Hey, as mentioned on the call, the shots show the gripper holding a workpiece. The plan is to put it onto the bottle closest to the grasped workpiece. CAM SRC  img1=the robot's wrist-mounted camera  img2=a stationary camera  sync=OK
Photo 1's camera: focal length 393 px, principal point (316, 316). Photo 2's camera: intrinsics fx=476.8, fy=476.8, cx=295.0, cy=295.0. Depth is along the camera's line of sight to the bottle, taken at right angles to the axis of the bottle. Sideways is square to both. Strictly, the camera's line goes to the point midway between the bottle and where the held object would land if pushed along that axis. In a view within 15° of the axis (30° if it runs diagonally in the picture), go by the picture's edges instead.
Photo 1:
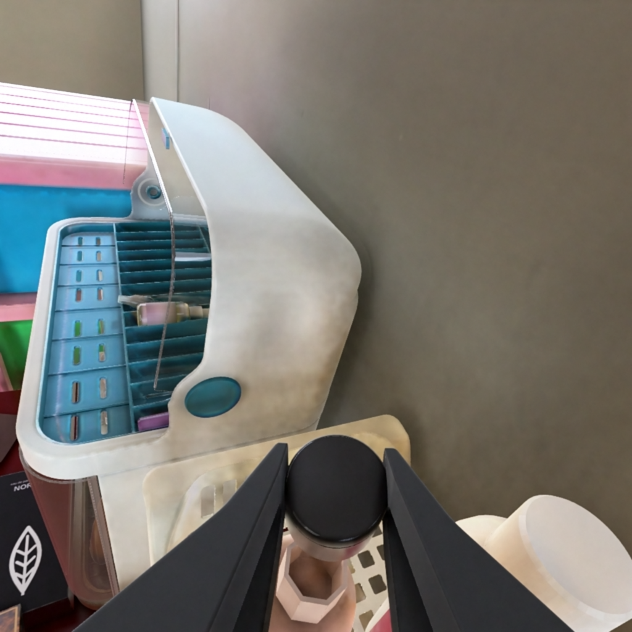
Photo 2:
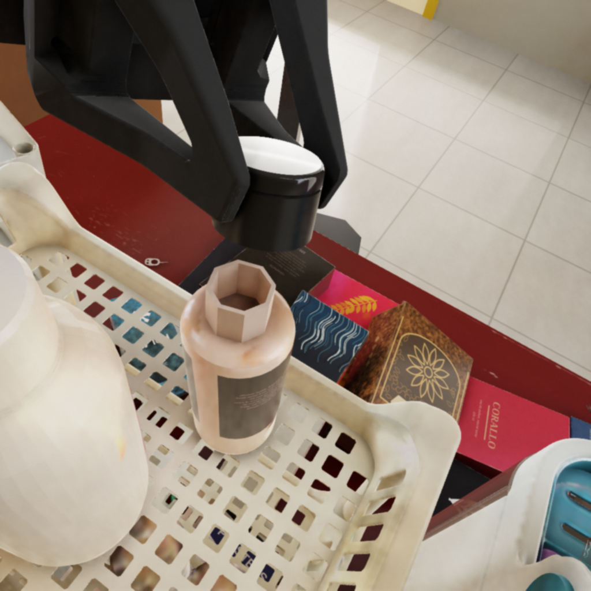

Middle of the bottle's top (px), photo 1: (316, 566)
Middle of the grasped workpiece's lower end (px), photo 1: (331, 507)
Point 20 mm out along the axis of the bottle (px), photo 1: (331, 536)
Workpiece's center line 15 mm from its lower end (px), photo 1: (332, 489)
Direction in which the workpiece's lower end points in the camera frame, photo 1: [0.01, 0.66, 0.75]
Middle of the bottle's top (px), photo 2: (241, 286)
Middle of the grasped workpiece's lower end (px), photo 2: (262, 225)
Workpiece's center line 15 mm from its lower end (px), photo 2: (272, 171)
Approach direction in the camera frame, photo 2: [-0.15, 0.60, 0.78]
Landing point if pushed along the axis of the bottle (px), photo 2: (253, 292)
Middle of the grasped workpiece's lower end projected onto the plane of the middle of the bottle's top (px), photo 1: (310, 552)
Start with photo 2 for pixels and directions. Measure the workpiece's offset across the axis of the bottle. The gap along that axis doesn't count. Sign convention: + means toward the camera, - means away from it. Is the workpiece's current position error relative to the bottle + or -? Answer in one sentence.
The error is +.
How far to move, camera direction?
1.8 mm away from the camera.
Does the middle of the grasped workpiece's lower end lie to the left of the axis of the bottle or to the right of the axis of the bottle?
Right
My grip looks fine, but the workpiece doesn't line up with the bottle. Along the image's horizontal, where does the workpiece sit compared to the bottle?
To the right of it.
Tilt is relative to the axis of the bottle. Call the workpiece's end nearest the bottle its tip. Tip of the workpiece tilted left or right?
Left
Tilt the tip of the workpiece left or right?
Right
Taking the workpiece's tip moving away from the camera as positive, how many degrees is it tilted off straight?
-17°
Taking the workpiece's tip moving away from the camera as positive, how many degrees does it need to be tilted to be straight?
17°
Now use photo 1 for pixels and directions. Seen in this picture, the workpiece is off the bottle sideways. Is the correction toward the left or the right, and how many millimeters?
Toward the right, 3.5 mm
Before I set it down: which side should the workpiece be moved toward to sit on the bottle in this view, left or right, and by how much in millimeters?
Right, 3.5 millimeters
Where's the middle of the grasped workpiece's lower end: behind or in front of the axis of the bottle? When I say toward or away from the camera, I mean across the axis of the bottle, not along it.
Behind
